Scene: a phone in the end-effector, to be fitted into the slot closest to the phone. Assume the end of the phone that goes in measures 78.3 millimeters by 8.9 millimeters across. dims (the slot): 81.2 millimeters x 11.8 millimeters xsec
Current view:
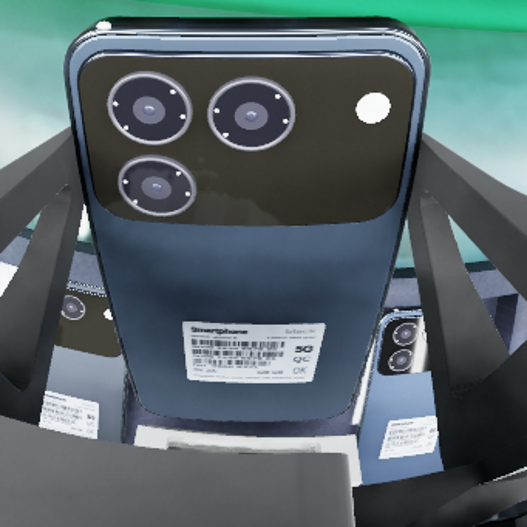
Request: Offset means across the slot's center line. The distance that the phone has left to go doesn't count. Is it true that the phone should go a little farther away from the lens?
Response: Yes
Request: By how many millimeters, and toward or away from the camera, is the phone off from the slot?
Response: 16.4 mm toward the camera.
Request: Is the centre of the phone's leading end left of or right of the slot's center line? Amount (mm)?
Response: 4.9 mm left
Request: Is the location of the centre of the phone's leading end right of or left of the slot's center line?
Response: left
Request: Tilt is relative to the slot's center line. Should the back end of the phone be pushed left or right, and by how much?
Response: Right, 7°
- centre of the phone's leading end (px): (246, 414)
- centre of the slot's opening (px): (244, 451)
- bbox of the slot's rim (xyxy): [164, 435, 322, 459]
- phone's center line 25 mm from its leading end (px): (246, 386)
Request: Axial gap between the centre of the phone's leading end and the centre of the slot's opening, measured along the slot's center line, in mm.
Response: Unclear from this far: roughly 63 to 94 mm. A closer look would help.
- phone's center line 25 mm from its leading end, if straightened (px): (254, 388)
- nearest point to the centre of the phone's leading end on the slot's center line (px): (269, 385)
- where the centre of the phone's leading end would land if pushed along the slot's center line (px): (225, 472)
